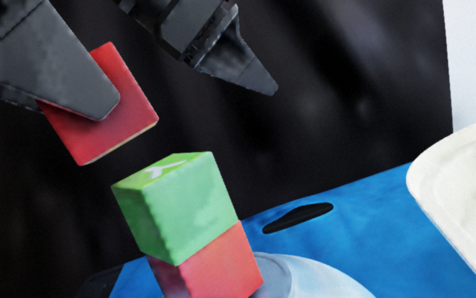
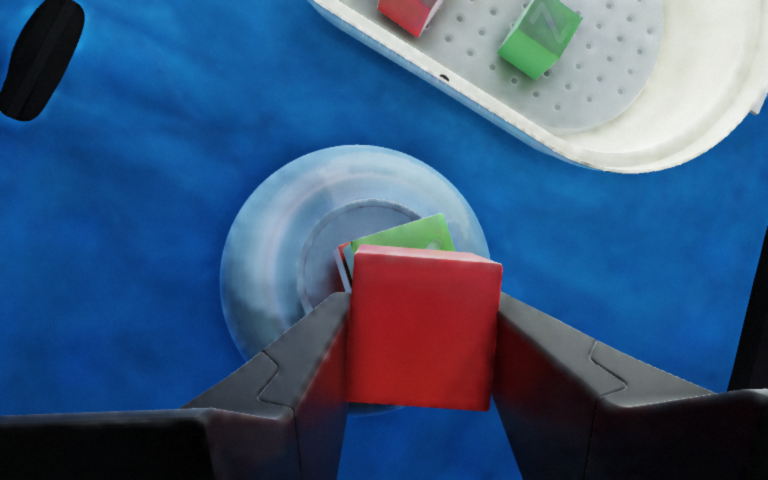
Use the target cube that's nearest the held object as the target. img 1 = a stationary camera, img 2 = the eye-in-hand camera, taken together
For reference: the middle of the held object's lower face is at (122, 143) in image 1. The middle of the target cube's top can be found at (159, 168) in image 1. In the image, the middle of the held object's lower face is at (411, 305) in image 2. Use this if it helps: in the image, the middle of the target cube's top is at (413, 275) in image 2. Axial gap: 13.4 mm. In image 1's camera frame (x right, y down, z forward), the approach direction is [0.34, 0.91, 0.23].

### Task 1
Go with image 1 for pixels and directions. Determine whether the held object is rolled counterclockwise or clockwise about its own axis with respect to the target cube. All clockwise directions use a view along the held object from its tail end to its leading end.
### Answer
clockwise
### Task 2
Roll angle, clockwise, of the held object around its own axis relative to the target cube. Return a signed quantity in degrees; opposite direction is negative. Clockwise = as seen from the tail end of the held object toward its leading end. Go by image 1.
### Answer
+22
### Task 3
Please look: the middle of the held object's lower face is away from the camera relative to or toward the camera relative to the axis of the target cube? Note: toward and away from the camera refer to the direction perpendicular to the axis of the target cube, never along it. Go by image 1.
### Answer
away
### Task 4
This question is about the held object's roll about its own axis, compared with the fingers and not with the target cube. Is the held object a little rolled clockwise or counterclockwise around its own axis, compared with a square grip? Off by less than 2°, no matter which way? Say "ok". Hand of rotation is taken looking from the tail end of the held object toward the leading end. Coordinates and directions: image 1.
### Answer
clockwise
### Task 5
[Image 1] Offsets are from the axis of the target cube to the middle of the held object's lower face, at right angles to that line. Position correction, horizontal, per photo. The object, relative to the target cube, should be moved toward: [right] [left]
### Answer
Right
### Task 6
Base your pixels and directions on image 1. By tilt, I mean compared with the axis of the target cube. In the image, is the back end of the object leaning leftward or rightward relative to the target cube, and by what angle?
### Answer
Leftward, 9°
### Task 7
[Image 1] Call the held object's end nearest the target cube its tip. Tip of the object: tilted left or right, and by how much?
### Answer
Right by 9°
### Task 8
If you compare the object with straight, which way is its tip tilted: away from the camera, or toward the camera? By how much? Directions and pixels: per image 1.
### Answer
Toward the camera, 8 degrees
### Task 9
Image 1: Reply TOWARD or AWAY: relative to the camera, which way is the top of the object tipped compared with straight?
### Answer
AWAY
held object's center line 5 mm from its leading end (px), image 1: (115, 131)
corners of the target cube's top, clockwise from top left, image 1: (109, 186), (173, 153), (212, 150), (141, 189)
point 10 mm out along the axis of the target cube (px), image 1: (148, 143)
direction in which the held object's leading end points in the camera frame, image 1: [0.51, 0.85, 0.13]
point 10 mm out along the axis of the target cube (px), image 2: (422, 274)
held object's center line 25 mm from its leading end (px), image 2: (420, 328)
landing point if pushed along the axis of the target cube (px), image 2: (401, 303)
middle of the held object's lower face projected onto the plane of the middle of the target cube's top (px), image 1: (137, 176)
